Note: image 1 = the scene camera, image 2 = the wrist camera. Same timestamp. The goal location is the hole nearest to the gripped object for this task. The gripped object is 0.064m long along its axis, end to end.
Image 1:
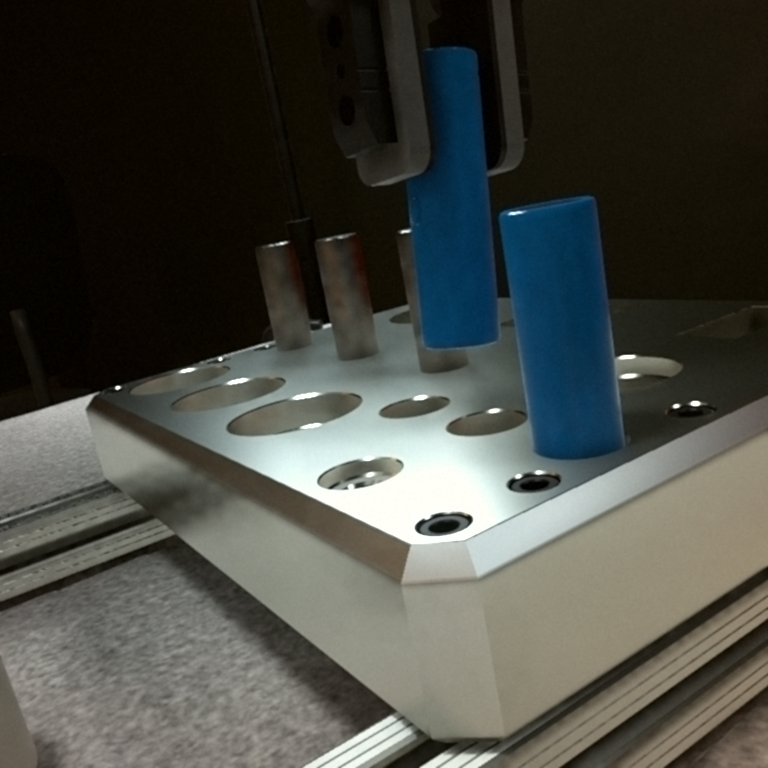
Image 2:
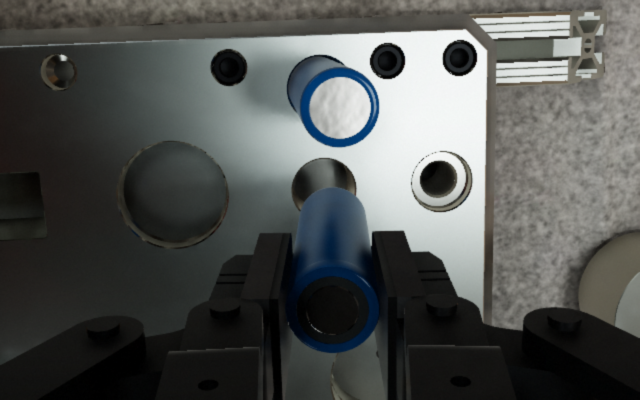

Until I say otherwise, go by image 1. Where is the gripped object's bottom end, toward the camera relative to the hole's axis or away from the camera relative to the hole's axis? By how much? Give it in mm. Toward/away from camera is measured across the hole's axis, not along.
away, 2.9 mm

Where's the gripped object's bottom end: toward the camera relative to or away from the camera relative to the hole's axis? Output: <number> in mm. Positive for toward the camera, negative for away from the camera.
-2.9

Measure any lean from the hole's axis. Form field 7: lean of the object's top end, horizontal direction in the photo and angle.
Right, 4°

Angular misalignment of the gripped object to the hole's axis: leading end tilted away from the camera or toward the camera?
toward

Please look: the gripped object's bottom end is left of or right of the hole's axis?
left

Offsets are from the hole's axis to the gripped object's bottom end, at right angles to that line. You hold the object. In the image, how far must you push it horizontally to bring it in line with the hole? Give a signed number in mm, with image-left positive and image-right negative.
-2.6 mm
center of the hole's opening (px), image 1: [486, 422]
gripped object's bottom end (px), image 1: [461, 344]
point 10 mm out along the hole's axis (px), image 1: [479, 381]
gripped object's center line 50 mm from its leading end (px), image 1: [441, 121]
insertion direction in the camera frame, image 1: [0.19, 0.95, 0.23]
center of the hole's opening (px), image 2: [324, 189]
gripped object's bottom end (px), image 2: [332, 218]
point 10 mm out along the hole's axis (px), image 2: [327, 197]
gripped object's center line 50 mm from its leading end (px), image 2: [332, 284]
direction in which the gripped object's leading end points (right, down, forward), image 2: [0.02, -0.25, 0.97]
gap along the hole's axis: 18.9 mm
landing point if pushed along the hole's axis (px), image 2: [325, 202]
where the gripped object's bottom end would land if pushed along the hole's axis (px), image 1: [474, 420]
